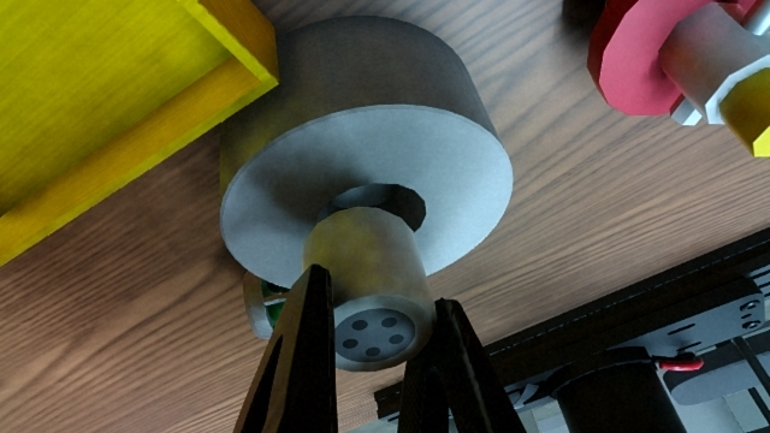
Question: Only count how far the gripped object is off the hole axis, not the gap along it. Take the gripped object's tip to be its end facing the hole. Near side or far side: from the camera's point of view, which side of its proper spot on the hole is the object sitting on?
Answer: Near side
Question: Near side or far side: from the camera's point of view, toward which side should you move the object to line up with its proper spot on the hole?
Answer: Far side
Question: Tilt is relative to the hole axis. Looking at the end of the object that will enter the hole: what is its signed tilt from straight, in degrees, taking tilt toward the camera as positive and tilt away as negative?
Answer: -13°
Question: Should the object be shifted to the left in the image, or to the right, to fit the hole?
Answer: It should be shifted to the right.
